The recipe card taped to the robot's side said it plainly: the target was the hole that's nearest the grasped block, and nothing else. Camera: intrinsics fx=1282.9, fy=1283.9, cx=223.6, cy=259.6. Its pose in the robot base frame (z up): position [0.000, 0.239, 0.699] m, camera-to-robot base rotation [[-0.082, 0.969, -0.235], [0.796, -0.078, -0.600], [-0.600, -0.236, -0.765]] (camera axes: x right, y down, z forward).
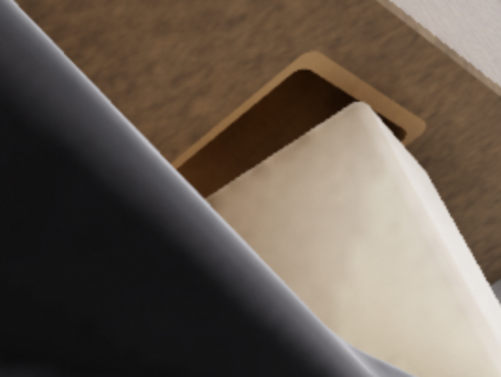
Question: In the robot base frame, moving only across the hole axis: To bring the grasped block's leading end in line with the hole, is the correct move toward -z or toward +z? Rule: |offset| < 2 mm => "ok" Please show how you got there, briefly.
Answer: Move to the right ≈ -1.6 mm, along [-0.46, 0.78, -0.43]
Move away from the viewer ≈ -0.2 mm, along [0.22, -0.37, -0.90]
z: -1.6 × -0.43 + -0.2 × -0.9 = 0.9 mm
=> ok
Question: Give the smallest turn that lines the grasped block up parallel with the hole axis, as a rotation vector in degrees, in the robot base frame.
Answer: [0, 0, -1]
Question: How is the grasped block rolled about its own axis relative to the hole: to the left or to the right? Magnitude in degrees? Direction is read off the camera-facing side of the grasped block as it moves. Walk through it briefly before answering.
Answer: Across its leading end, its midline runs from [138, 295] to [394, 132]
Matched to the hole, that would run from [153, 303] to [382, 121]
So it's rolled about 10° to the right
=> Right, 10°
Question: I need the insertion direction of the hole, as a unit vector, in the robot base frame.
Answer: [-0.86, -0.51, 0.00]
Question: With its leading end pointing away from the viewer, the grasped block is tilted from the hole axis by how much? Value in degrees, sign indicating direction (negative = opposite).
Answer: 1
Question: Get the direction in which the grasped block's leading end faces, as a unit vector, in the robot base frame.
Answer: [-0.86, -0.52, -0.01]
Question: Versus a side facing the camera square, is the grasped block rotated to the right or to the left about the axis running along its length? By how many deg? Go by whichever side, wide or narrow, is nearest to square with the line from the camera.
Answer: Left, 14°
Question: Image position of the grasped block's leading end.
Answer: [262, 216]
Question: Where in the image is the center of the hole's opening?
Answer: [233, 201]
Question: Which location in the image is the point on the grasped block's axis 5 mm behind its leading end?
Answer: [285, 265]
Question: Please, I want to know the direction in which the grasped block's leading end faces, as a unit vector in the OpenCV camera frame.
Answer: [-0.34, -0.79, 0.52]
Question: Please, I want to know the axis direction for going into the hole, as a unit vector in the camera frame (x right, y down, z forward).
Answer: [-0.34, -0.79, 0.51]
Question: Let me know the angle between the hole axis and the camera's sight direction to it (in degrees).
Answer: 57°
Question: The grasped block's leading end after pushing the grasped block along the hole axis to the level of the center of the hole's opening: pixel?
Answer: [252, 194]
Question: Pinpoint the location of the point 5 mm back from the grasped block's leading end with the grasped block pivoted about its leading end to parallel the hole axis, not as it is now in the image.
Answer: [285, 266]
